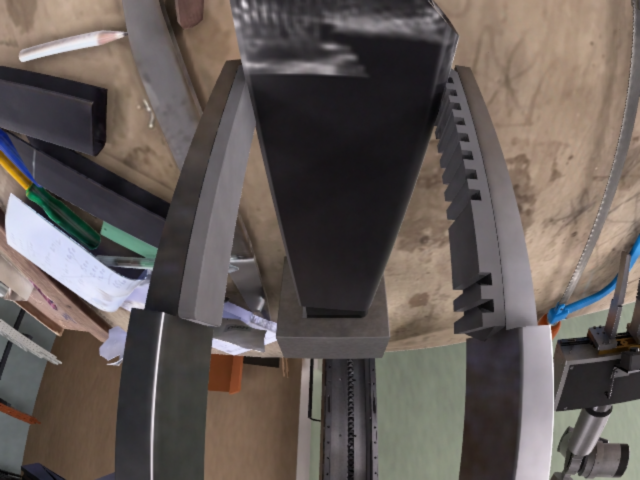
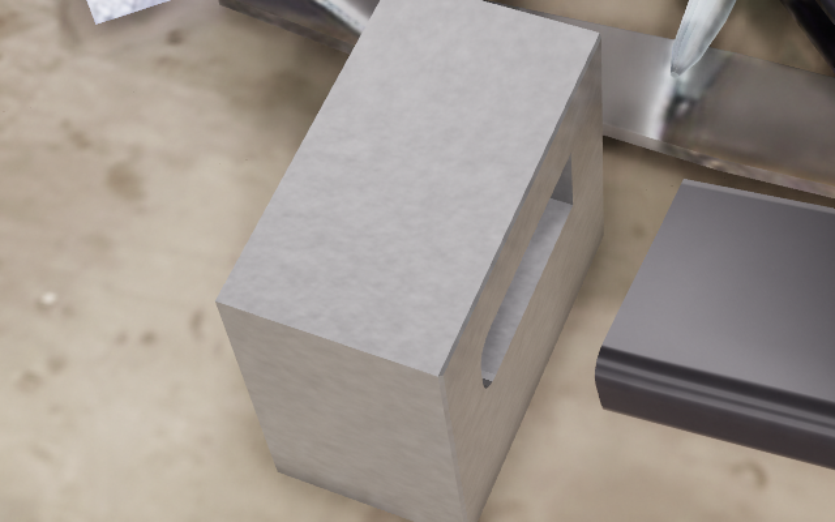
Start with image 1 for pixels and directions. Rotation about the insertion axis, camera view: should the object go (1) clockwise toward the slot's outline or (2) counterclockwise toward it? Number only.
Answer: 2
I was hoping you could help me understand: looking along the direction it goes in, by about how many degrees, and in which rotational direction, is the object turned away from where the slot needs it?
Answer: 4° clockwise
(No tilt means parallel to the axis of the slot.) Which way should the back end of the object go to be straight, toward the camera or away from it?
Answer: Away from the camera, by 11°.
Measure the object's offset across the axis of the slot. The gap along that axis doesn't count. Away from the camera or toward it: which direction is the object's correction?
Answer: Away from the camera.
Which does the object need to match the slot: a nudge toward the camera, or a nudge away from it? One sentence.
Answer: It needs a nudge away from the camera.
